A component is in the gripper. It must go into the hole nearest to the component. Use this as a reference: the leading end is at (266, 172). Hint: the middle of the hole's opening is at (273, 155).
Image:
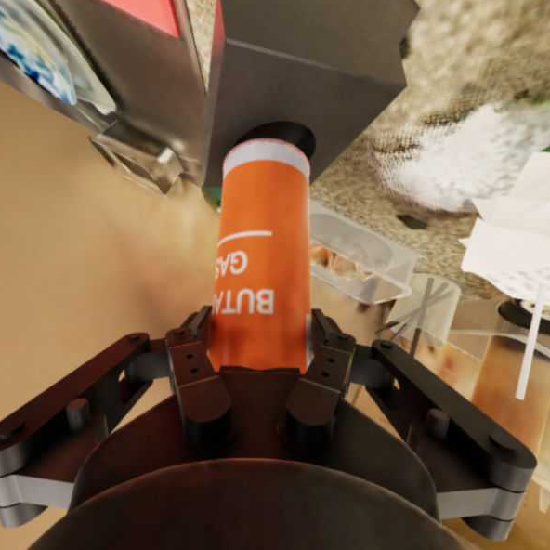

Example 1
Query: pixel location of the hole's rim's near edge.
(269, 122)
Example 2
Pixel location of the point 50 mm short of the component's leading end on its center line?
(264, 233)
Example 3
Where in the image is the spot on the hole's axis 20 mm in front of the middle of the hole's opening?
(276, 178)
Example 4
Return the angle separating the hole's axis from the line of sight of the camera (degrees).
56°
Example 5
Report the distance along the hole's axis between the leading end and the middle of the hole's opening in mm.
17 mm
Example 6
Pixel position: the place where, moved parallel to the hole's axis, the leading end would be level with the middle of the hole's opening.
(263, 152)
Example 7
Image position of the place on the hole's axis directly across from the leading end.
(276, 174)
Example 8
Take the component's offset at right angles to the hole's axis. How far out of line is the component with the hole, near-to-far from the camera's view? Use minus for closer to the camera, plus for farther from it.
-5 mm
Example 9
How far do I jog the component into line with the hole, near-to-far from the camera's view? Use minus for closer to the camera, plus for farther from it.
+5 mm
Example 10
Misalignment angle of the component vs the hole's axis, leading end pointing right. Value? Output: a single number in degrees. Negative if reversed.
+8
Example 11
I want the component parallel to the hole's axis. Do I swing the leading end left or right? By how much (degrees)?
left, 8°
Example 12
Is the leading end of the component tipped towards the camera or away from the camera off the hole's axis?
away
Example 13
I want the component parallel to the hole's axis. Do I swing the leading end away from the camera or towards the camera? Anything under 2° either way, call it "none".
towards
